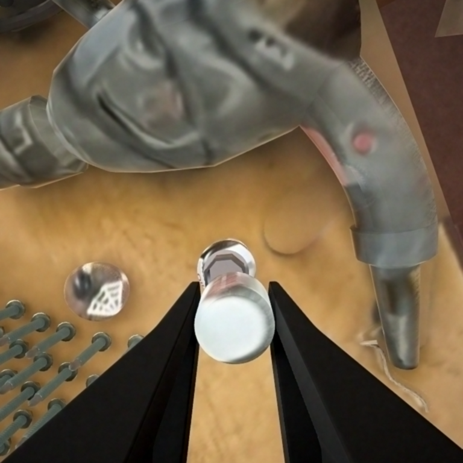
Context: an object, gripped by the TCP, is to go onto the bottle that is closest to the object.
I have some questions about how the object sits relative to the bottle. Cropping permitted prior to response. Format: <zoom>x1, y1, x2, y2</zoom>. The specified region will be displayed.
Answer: <zoom>180, 240, 300, 360</zoom>
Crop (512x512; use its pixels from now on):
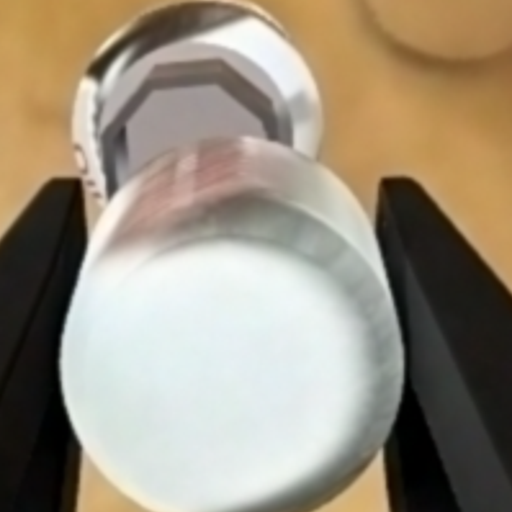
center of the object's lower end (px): [233, 281]
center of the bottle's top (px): [192, 163]
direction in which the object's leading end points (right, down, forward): [0.02, -0.09, 1.00]
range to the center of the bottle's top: 14.1 cm
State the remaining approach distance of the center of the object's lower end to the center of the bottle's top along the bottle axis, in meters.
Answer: Unclear from nearly end-on: roughly 0.0200 to 0.0350 m. A side view would help.
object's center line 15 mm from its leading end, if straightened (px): [234, 335]
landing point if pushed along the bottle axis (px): [232, 210]
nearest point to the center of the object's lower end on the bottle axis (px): [183, 222]
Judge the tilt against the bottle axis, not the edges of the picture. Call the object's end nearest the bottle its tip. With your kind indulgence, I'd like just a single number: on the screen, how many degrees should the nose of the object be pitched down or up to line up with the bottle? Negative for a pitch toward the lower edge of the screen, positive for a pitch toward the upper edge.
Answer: -4°
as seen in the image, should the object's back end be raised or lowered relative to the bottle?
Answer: it should be raised.
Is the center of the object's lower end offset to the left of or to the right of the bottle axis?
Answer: right
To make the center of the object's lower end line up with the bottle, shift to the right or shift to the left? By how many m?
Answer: 0.0046 m left
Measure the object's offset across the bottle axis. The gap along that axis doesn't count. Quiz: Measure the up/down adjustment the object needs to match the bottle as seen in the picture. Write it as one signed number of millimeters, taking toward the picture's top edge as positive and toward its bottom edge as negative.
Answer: +5.4 mm
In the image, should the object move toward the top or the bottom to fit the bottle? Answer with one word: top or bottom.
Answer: top
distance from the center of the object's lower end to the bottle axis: 0.0071 m
